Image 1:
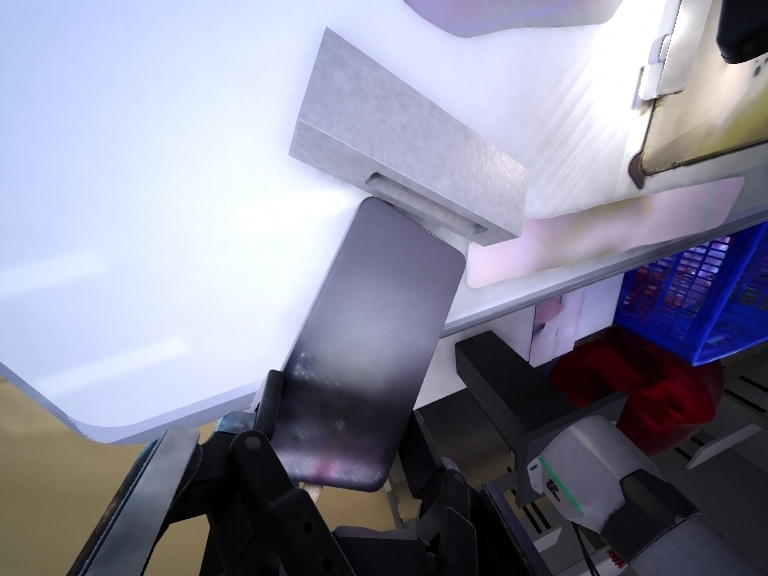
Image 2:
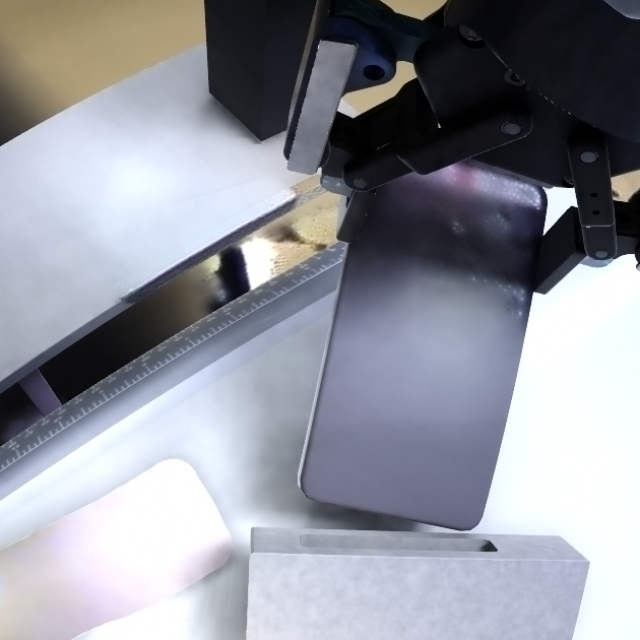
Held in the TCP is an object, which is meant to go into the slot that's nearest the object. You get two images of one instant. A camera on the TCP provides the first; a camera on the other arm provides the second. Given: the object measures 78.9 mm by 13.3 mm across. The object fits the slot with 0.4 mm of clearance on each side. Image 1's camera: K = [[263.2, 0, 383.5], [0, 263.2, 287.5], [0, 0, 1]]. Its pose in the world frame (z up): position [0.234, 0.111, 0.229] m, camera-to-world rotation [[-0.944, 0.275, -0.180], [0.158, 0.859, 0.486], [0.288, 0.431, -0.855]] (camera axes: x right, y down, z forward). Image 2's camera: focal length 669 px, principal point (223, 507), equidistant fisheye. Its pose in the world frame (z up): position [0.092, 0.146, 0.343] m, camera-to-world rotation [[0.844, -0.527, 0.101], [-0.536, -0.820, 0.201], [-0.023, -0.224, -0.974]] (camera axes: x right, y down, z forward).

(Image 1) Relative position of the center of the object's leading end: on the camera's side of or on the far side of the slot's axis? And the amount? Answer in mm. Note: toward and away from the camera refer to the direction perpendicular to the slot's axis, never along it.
Far side, 14.1 mm
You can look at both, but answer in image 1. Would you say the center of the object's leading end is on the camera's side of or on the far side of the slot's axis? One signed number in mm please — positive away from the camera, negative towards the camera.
14.1
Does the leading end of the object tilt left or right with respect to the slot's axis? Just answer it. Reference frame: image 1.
Right
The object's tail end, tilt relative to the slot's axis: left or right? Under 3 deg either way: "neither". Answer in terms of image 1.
Left
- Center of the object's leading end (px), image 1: (418, 228)
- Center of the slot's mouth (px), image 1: (431, 208)
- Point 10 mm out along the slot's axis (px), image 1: (428, 224)
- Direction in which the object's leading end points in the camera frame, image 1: [0.38, -0.91, 0.17]
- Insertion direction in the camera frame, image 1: [0.20, -0.96, 0.18]
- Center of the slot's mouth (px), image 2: (400, 543)
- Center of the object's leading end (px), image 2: (387, 514)
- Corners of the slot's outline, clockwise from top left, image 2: (298, 533), (488, 539), (500, 552), (301, 547)
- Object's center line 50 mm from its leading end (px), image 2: (416, 394)
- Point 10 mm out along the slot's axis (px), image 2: (403, 519)
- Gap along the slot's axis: 6.8 mm
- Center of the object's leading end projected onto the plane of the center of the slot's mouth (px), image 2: (386, 530)
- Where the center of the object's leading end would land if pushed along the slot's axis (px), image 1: (420, 218)
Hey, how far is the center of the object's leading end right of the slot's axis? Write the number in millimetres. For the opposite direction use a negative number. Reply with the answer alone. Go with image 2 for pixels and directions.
-6.4
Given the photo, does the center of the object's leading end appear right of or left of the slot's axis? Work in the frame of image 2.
Left
